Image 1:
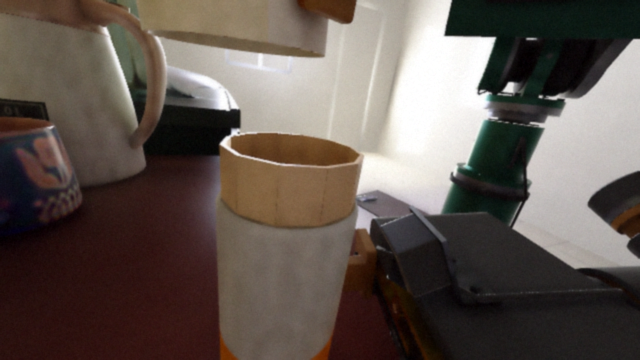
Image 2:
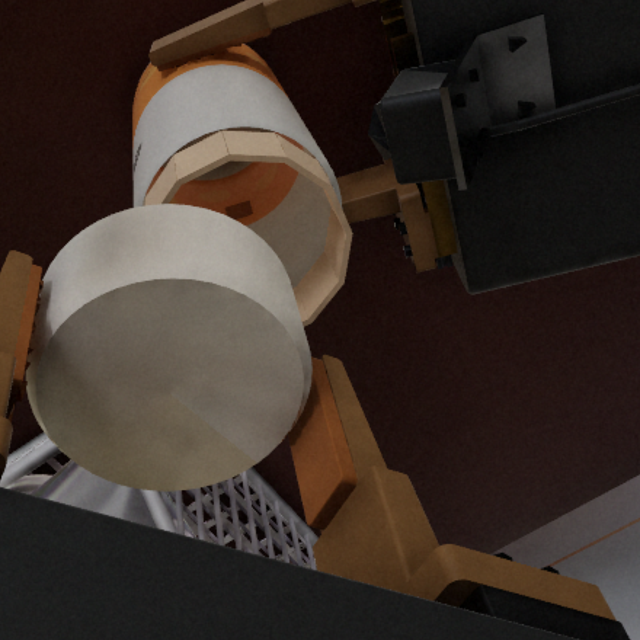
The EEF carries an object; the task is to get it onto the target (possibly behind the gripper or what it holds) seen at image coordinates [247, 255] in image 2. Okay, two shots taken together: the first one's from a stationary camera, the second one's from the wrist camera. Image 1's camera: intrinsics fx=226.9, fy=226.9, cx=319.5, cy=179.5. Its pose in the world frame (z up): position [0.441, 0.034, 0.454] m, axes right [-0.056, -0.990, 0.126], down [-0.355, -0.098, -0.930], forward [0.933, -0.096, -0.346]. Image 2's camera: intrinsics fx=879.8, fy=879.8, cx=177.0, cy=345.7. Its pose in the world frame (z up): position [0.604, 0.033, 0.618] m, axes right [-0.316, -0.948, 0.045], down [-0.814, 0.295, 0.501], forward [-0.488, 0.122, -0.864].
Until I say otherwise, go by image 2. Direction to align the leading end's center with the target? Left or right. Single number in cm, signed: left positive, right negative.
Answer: -1.9
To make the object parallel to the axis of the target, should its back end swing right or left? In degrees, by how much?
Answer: right, 1.0°
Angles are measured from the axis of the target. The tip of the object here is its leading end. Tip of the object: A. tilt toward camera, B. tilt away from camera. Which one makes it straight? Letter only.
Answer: B
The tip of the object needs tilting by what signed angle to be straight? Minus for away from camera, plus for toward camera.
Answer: -4.9°
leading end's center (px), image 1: (243, 47)
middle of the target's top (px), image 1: (295, 145)
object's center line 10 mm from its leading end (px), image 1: (242, 8)
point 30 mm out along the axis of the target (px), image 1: (304, 47)
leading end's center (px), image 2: (166, 321)
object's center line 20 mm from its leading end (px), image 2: (169, 383)
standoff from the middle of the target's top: 2.8 cm
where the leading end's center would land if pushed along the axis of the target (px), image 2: (161, 262)
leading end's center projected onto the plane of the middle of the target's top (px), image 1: (243, 136)
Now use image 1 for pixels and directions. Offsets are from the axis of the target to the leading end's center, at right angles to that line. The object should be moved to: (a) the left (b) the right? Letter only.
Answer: b
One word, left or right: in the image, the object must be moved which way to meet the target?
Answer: right
